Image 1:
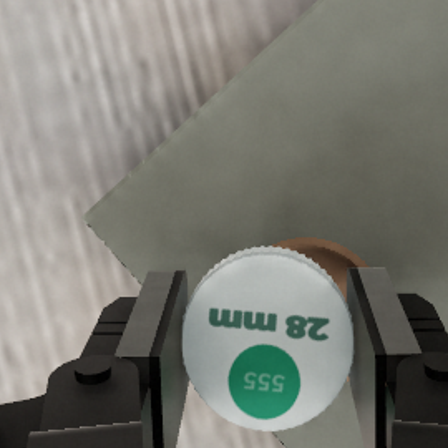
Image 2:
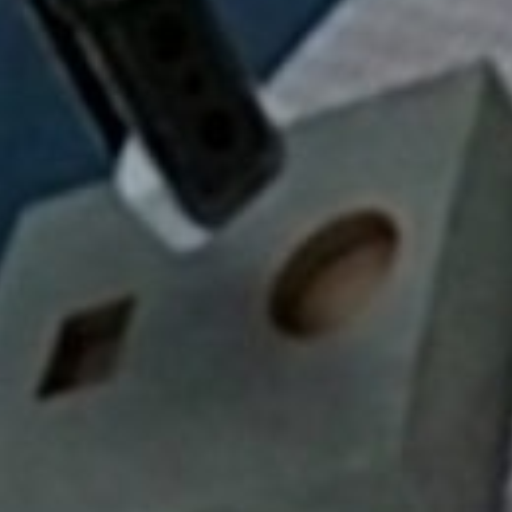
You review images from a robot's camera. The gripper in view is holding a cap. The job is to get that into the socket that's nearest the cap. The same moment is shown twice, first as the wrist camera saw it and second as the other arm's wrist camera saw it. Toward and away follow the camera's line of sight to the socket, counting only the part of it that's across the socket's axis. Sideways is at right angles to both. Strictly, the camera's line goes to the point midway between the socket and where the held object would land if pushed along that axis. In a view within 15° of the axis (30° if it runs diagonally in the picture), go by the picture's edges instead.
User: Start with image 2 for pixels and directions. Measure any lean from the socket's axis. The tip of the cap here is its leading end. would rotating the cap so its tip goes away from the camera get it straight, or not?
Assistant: yes
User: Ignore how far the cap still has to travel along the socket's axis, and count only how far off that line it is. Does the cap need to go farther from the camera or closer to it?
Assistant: Farther from the camera, by 7.4 mm.
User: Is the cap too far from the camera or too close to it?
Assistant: Too close to the camera, by 7.4 mm.
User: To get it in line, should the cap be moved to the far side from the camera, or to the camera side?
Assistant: To the far side from the camera, 7.4 mm.
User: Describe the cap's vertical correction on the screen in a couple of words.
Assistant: Move it up
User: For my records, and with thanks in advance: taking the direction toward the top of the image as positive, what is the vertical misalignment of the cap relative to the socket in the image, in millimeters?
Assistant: -7.6 mm
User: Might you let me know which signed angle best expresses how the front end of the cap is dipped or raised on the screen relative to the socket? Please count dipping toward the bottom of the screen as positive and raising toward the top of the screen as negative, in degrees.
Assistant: -15°
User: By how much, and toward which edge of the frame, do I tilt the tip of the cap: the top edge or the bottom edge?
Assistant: 15° toward the bottom edge
